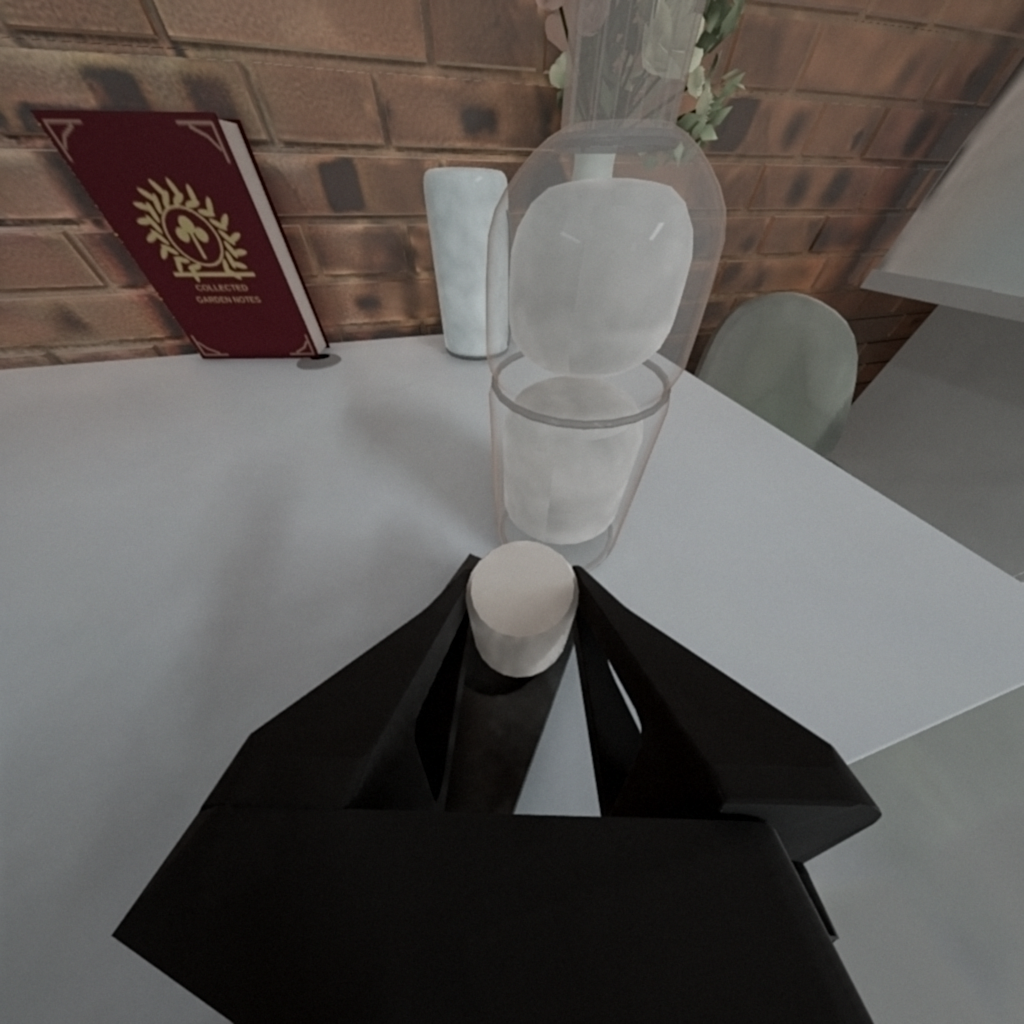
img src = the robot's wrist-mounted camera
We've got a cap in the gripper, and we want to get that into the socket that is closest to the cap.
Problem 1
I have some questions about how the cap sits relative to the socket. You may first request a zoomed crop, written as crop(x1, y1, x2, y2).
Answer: crop(400, 550, 630, 780)
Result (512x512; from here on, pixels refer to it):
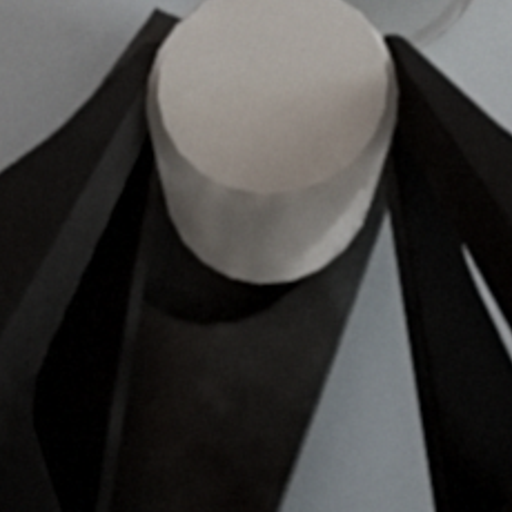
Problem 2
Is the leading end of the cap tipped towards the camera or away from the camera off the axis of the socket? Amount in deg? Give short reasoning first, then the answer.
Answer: If it were straight, the cap would be seen about 23° from end-on
It's seen about 23° from end-on
Its upper end leans 23 - 23 = 0°
So: 0°
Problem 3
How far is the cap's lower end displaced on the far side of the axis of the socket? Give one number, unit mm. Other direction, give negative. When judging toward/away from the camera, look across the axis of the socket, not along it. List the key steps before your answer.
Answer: Leading end at (269, 163), socket at (219, 193)
Gap along the axis ≈ 14.0 mm
Pushed straight in, it lands at (267, 194)
Its miss has a component of 1.4 px towards the camera
Scale that way ≈ 5.39 px/mm
Offset = 1.4 / 5.39 = 0.3 mm
So: -0.3
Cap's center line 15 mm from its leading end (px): (270, 122)
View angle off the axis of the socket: 21°
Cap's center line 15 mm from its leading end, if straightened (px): (272, 122)
